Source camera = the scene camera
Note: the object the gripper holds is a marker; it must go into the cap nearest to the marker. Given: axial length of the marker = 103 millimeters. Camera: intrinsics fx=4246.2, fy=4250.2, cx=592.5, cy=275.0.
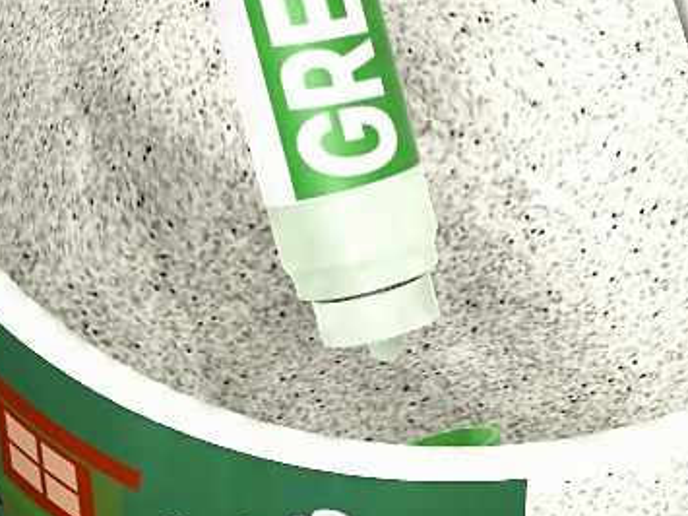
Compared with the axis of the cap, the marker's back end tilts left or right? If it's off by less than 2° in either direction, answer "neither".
Right
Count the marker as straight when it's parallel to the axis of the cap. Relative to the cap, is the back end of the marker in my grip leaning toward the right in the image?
Yes
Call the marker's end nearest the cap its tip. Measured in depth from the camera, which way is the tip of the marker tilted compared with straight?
Toward the camera
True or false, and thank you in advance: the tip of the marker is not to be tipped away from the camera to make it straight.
False
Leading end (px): (390, 361)
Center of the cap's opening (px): (432, 451)
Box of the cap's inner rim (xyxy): [371, 427, 493, 475]
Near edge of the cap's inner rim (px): (437, 465)
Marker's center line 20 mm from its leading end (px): (344, 188)
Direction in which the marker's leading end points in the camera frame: [0.24, 0.95, 0.17]
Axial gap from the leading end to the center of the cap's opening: 12 mm
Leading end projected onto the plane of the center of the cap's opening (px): (420, 457)
